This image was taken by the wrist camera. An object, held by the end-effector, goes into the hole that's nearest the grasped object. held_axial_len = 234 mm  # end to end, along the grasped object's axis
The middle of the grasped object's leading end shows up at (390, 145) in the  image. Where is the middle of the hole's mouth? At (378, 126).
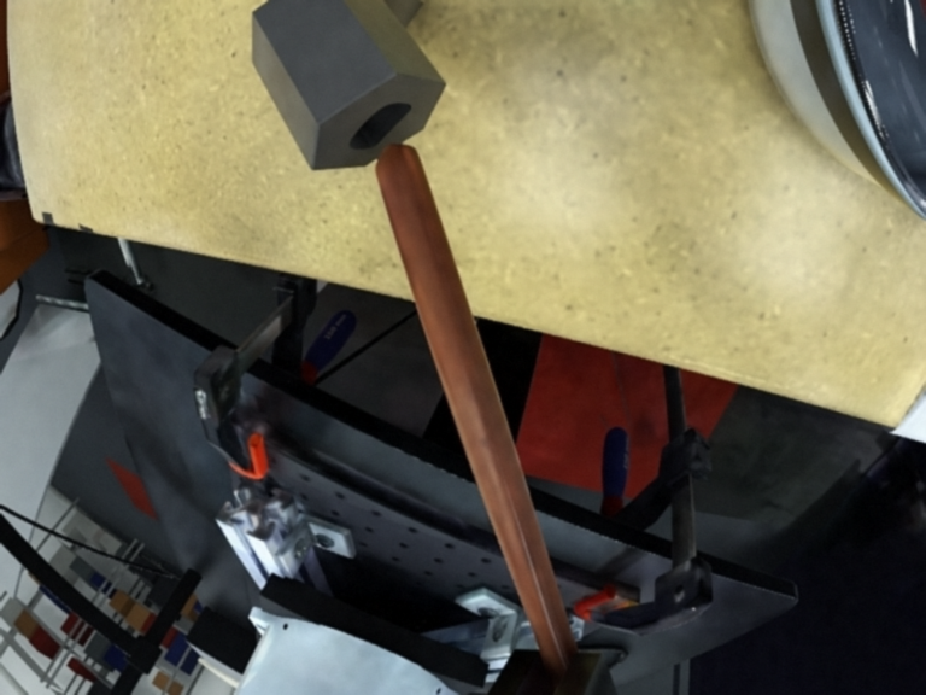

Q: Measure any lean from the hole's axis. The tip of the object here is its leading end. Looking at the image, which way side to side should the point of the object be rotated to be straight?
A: Left
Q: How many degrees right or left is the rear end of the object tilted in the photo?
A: 12.5° left.
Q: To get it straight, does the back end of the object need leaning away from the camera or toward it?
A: Away from the camera
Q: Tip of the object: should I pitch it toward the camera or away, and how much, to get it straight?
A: Toward, 4.7°
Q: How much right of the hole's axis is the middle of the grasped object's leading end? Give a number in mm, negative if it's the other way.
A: 0
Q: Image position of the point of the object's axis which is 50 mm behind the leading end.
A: (457, 353)
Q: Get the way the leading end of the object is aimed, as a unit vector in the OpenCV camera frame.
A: [-0.31, -0.95, 0.02]
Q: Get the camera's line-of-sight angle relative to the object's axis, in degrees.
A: 62.2°
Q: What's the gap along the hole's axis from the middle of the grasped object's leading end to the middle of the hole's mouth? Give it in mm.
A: 6 mm
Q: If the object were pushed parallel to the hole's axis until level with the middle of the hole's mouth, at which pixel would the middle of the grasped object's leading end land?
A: (378, 126)
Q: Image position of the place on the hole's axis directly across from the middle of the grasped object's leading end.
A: (390, 145)
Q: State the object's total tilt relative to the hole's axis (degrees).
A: 13.3°
